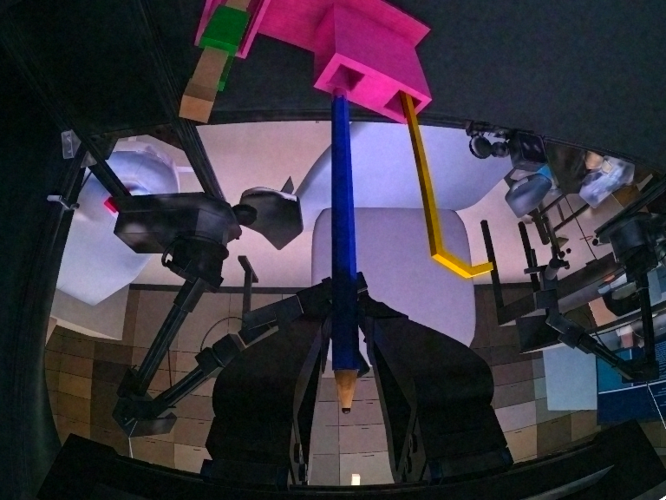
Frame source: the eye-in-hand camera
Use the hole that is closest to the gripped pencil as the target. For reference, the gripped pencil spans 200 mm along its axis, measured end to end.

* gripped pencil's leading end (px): (339, 92)
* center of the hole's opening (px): (345, 78)
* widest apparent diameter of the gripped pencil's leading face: 15 px
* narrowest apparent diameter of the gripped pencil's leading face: 12 px
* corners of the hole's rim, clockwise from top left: (339, 63), (364, 74), (350, 93), (326, 83)
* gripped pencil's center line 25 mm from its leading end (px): (340, 113)
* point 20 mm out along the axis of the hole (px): (346, 96)
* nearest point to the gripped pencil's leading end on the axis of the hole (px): (345, 84)
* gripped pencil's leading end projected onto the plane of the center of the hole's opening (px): (339, 87)

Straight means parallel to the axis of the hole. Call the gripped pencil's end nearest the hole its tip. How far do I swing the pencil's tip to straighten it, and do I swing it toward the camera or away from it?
6°, toward the camera

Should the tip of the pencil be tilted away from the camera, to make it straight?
No

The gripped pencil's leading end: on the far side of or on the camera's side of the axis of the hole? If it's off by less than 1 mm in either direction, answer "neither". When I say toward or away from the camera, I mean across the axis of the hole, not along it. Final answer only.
far side

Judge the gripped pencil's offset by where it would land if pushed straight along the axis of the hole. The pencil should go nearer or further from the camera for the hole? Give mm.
Nearer, 7.3 mm.
